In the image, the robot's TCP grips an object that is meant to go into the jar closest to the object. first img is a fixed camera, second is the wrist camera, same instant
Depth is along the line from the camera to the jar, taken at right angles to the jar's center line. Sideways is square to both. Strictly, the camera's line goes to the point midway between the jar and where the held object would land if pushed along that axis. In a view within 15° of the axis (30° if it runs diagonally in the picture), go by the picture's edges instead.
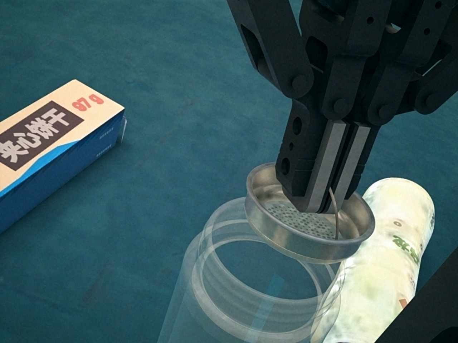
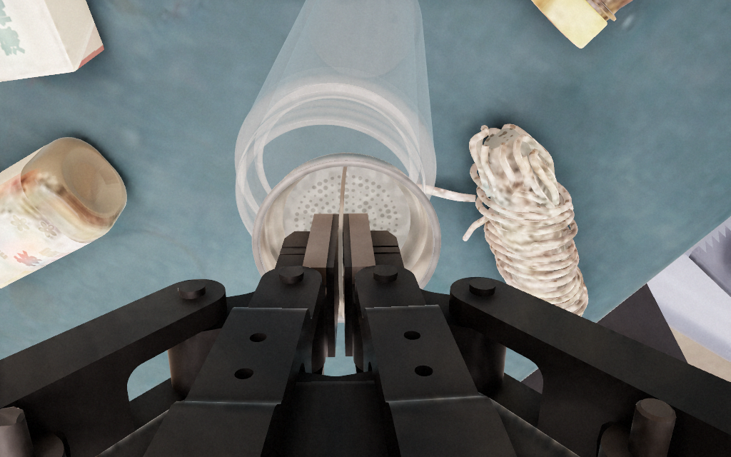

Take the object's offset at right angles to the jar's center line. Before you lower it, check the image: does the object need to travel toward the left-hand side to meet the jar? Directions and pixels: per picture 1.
Yes

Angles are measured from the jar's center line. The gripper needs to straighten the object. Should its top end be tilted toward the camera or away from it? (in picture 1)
toward

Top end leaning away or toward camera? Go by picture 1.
away

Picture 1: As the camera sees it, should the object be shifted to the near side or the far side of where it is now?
the near side
